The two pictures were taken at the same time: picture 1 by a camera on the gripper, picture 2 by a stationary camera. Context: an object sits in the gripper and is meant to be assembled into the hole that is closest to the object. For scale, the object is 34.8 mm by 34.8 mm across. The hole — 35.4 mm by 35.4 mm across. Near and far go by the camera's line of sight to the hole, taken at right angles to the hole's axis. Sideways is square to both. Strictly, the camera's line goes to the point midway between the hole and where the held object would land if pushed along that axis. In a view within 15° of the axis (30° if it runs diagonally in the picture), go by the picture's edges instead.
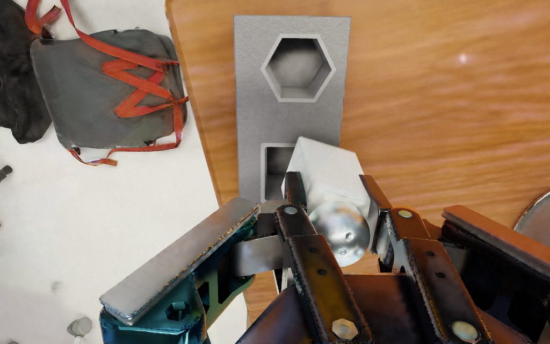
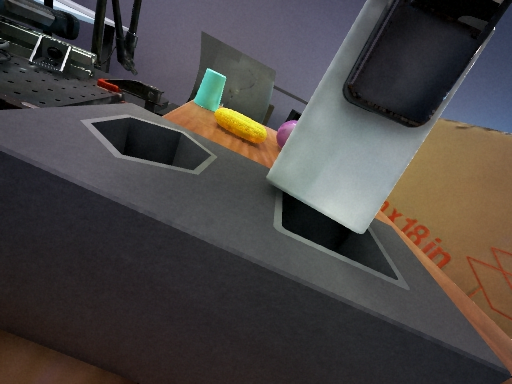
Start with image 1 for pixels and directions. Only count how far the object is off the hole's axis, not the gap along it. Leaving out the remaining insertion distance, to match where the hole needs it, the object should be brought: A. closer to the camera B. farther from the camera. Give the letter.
B
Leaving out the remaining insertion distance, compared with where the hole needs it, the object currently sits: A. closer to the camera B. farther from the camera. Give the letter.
A
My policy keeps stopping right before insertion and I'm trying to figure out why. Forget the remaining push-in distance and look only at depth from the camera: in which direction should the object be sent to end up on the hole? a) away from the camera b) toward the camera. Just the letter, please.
a
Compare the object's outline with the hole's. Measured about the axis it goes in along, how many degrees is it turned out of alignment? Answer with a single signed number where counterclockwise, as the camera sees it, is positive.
-16 degrees
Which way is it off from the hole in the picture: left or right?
Right
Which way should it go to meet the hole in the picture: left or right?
Left
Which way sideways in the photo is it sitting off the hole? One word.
right
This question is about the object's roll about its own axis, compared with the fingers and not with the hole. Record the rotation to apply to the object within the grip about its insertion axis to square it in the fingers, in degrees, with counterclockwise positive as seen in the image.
+15°
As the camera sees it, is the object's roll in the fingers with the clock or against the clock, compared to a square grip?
with the clock
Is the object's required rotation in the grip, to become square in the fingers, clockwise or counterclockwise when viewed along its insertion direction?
Counterclockwise
